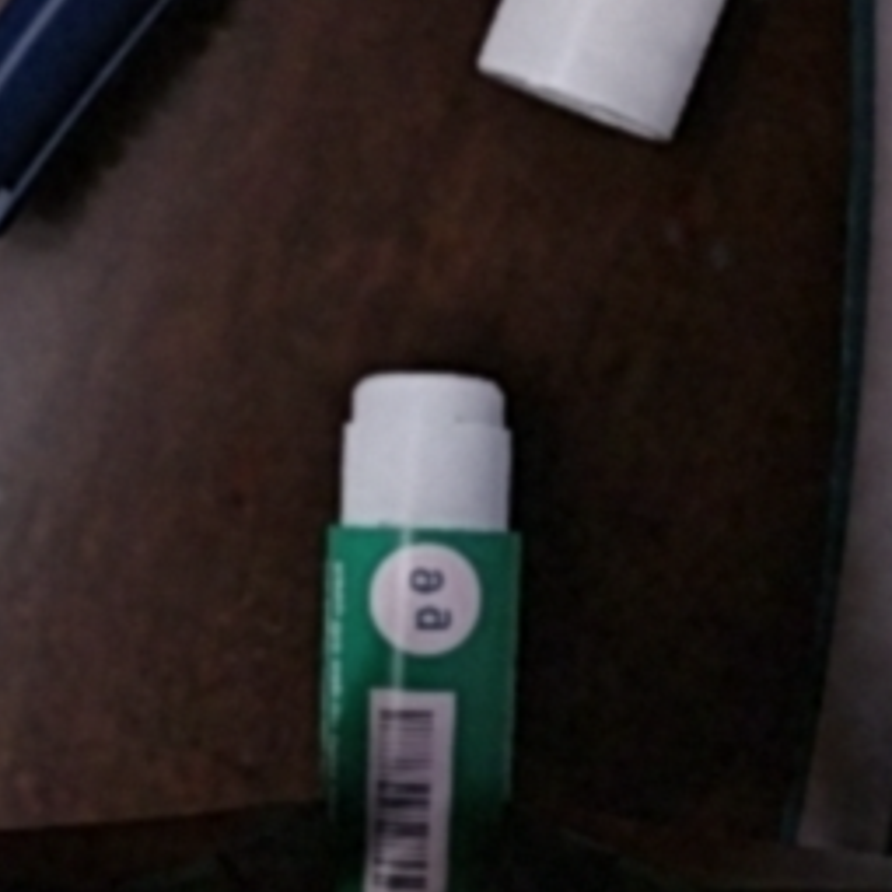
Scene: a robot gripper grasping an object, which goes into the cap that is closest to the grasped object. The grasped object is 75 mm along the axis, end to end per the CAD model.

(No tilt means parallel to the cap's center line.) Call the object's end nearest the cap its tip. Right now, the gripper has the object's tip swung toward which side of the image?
Left
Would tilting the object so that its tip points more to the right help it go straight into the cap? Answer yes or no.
yes
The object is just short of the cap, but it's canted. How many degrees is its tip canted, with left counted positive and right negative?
+19°
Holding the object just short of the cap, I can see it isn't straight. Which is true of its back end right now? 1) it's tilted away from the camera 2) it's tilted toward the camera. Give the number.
2
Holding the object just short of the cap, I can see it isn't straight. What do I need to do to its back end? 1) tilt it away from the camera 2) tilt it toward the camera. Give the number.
1
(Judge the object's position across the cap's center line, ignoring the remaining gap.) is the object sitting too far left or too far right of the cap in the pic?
too far left
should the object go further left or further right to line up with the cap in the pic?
further right
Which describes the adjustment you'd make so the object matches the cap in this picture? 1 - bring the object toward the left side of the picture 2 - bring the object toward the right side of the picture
2
